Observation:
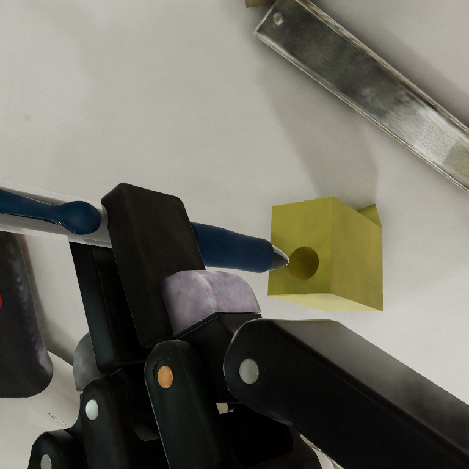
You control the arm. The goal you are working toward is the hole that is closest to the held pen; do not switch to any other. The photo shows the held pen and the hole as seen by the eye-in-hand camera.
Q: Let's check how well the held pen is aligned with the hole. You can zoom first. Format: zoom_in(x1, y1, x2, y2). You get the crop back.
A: zoom_in(210, 190, 360, 340)
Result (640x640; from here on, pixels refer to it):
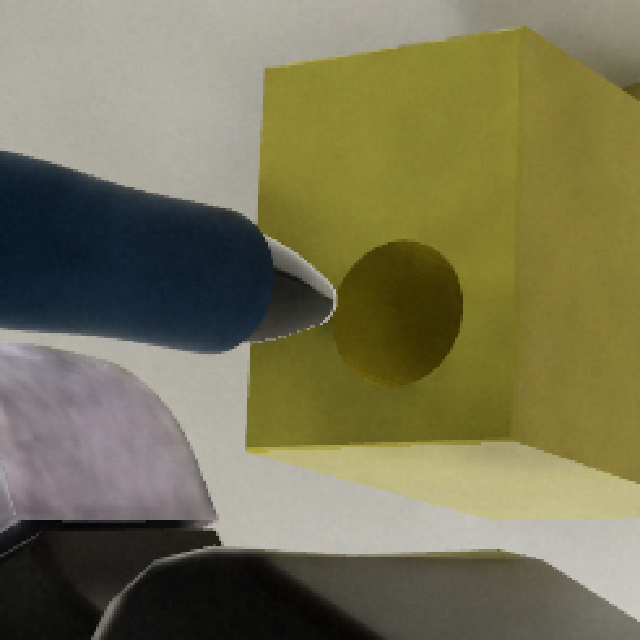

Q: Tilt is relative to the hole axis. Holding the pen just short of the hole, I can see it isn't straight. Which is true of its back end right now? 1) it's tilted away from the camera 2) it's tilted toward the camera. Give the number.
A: 2

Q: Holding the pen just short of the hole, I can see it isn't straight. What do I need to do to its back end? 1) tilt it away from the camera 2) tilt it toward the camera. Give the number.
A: 1

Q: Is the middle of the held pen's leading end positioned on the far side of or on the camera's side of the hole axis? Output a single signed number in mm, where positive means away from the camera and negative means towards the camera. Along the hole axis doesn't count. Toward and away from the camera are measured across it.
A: 7.0
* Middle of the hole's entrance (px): (396, 313)
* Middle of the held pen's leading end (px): (317, 301)
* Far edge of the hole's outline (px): (338, 290)
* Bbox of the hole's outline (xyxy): [332, 240, 463, 387]
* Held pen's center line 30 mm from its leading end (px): (102, 258)
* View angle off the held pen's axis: 32°
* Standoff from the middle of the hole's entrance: 0.9 mm
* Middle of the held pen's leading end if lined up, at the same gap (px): (390, 310)
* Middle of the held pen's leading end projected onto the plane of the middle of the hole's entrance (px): (322, 303)
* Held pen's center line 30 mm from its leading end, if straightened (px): (100, 216)
